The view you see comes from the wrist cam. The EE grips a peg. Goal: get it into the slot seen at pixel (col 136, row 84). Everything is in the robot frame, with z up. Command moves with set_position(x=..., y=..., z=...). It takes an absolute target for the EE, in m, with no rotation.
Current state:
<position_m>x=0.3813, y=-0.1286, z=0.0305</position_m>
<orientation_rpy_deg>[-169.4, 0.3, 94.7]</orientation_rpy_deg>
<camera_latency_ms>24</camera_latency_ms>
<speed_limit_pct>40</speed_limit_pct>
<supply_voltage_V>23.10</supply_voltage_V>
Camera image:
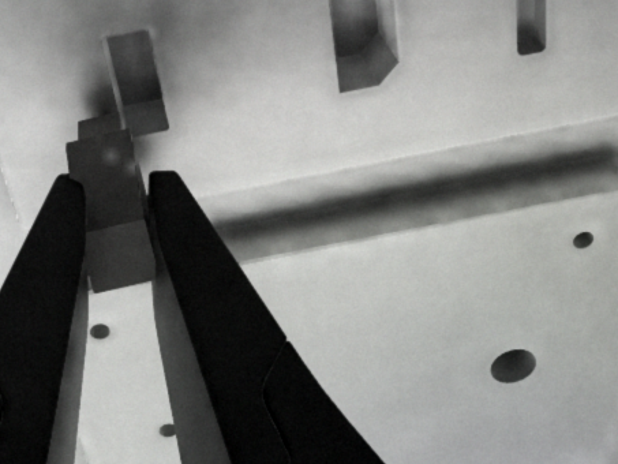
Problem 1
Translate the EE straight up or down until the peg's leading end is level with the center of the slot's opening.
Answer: set_position(x=0.3813, y=-0.1286, z=0.0263)
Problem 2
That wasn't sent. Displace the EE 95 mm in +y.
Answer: set_position(x=0.3813, y=-0.0336, z=0.0305)
